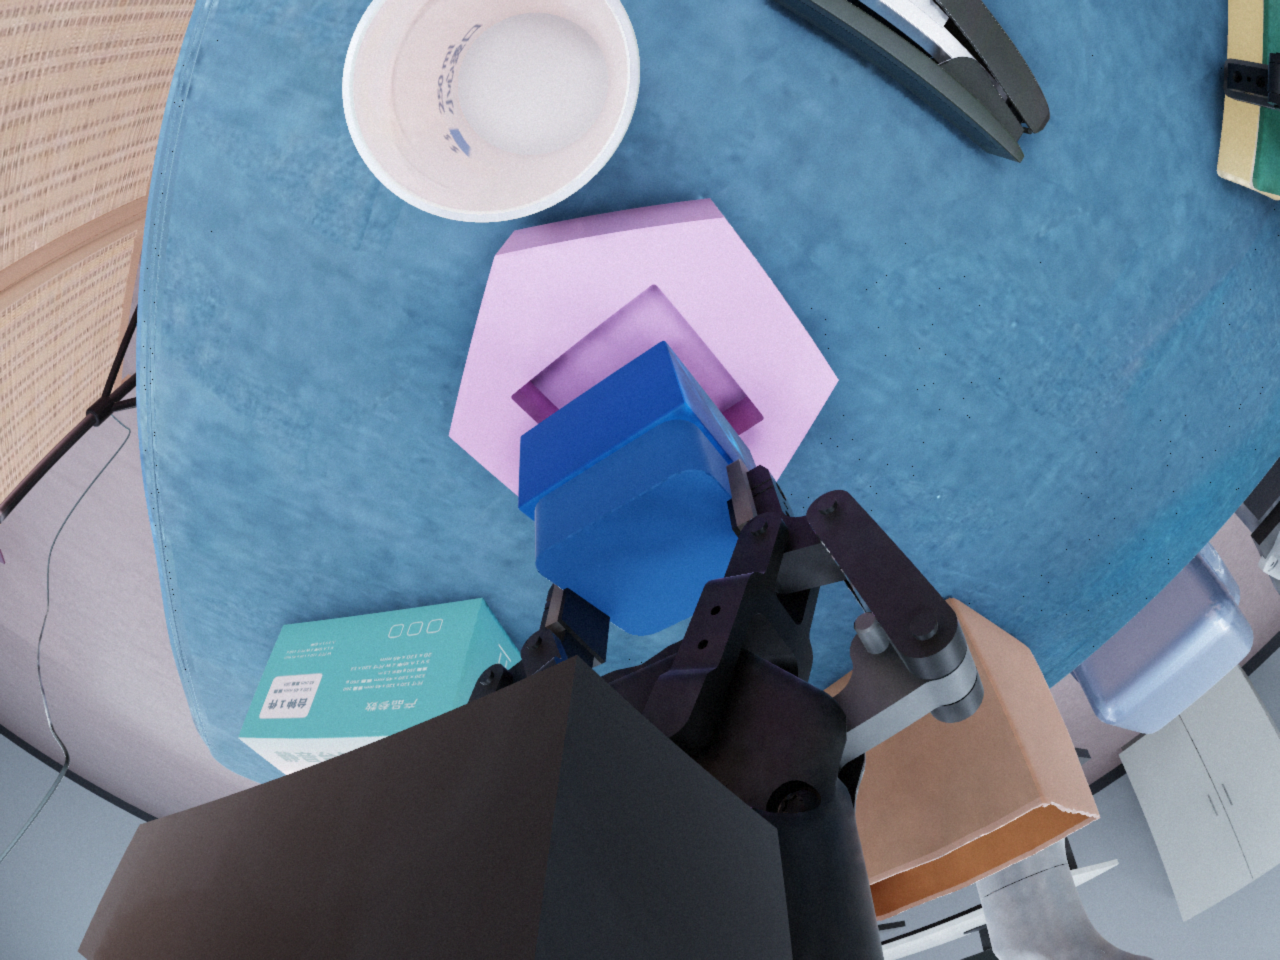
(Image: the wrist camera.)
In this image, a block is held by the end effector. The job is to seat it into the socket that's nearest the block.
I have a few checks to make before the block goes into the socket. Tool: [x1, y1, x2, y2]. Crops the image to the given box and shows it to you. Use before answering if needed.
[410, 190, 870, 650]
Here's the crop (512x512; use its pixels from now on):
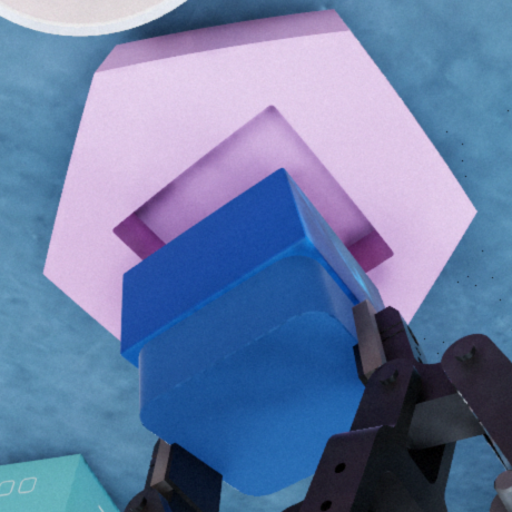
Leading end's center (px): (255, 282)
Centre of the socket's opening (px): (255, 241)
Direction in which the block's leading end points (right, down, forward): [-0.13, -0.67, 0.73]
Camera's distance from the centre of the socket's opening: 22.9 cm
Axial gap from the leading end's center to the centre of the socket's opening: 0.007 m
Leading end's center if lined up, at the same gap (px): (255, 252)
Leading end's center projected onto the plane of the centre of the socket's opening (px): (255, 271)

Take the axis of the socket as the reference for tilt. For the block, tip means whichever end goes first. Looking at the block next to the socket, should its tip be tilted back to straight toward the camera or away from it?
Its tip should be tilted back away from the camera.

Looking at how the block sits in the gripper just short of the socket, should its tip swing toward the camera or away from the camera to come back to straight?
Its tip should swing 6° away from the camera.

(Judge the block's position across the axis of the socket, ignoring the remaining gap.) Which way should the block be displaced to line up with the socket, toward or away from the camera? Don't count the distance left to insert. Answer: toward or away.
toward

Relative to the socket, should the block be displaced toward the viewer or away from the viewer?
Toward the viewer

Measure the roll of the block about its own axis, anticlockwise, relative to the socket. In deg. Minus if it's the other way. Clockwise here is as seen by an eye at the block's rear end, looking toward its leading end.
-4

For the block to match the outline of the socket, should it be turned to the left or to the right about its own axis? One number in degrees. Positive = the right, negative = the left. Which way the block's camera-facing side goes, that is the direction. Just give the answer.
-4

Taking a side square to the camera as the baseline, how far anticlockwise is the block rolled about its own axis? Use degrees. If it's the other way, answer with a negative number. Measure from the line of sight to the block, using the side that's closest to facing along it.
26

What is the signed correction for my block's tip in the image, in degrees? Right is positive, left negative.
6°

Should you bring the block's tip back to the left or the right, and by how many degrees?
The right, 6°
